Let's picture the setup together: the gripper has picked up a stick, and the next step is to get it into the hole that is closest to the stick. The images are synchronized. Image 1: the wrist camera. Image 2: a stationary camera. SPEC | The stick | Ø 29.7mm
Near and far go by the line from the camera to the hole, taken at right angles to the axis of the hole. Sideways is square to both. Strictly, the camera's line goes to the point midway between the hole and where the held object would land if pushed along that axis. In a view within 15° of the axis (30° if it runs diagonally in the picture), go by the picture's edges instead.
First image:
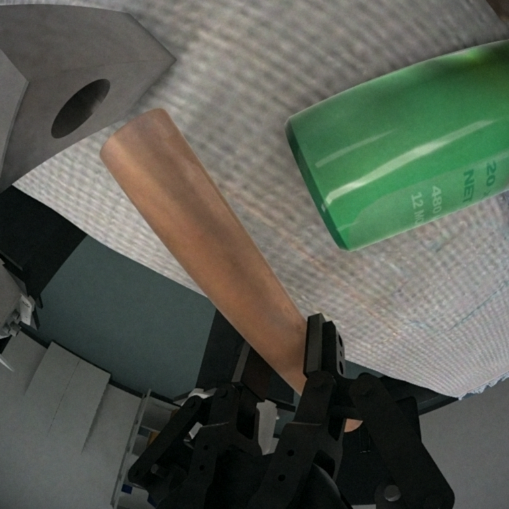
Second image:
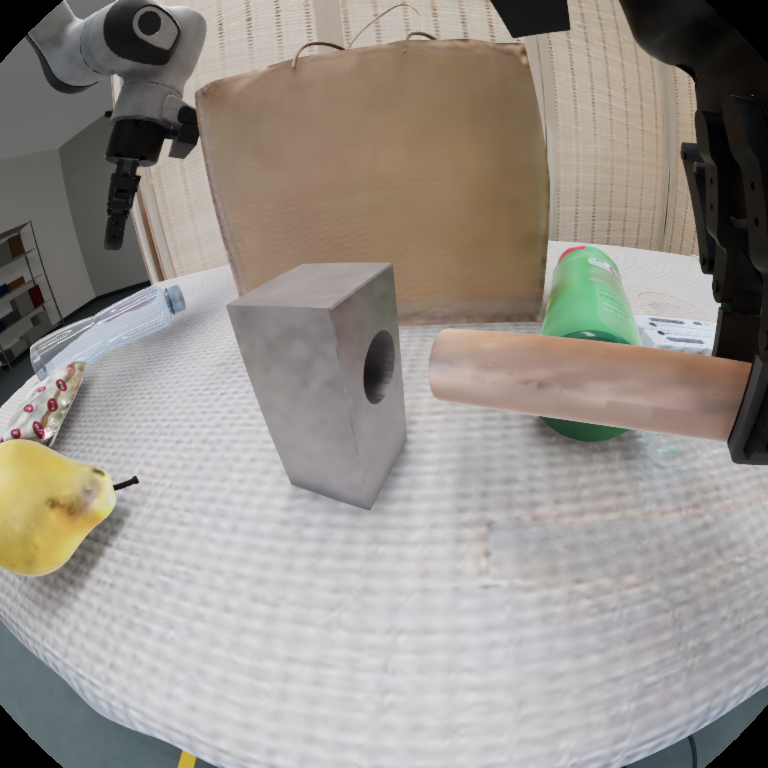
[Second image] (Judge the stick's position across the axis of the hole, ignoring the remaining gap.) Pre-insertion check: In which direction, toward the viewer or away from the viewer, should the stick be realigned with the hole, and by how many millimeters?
Toward the viewer, 8.0 mm
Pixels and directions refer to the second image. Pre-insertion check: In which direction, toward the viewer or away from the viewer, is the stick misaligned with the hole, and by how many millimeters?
Away from the viewer, 8.0 mm
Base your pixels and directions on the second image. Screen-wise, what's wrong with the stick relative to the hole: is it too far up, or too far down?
It's too far up on the screen.
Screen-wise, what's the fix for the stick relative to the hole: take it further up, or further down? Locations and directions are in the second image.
Take it further down on the screen.
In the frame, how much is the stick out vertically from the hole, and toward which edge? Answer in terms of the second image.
4.6 mm, toward the top edge
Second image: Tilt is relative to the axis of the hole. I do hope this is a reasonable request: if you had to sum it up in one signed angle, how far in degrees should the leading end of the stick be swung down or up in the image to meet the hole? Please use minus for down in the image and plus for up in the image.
+2°
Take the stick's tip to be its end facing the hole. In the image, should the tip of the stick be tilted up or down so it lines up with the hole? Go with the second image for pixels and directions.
up
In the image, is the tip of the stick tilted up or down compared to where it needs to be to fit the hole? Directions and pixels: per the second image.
down
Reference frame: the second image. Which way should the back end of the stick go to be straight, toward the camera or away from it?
Away from the camera, by 9°.
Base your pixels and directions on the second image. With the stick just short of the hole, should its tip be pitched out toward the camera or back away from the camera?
Out toward the camera
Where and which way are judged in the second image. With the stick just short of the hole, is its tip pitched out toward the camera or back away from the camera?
Back away from the camera
